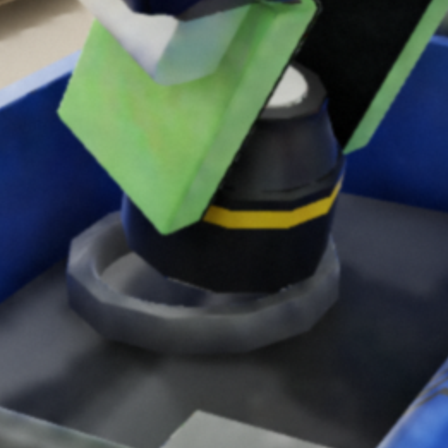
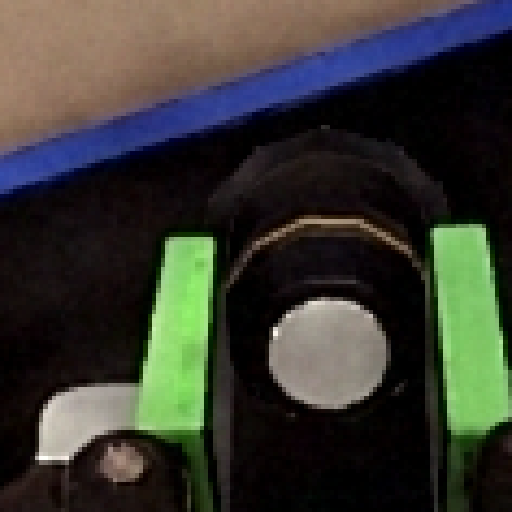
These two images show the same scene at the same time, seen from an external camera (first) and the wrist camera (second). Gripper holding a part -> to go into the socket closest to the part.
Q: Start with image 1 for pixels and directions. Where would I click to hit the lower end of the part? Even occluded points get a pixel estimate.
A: (222, 236)

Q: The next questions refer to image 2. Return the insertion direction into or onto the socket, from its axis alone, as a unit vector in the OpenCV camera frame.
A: [0.03, 0.10, 1.00]

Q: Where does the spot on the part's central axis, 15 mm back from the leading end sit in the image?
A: (328, 327)

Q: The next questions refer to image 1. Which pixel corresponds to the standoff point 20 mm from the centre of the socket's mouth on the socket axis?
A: (199, 119)

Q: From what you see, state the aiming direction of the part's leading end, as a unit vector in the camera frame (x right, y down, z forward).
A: [-0.13, 0.84, 0.53]

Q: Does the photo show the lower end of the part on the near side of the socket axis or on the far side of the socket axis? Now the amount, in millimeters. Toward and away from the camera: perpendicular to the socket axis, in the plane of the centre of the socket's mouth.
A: 3.1 mm to the near side

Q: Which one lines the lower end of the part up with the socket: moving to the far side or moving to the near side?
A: Far side

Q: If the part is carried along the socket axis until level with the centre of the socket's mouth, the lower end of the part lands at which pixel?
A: (223, 260)

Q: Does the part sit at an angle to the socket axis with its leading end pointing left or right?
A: Left

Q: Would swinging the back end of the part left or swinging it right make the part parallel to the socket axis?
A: Left

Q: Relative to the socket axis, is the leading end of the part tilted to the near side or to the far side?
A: Far side

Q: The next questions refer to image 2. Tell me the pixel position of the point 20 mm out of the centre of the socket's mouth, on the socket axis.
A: (326, 274)

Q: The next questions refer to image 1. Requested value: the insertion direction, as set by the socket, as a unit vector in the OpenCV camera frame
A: [0.02, 0.91, 0.41]

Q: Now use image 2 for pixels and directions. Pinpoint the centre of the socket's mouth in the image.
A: (329, 257)

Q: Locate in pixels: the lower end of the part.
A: (329, 289)

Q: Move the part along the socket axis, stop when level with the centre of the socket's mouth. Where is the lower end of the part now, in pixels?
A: (329, 286)

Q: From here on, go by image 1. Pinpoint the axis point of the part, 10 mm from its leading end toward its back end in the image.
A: (233, 176)

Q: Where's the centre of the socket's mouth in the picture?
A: (202, 251)
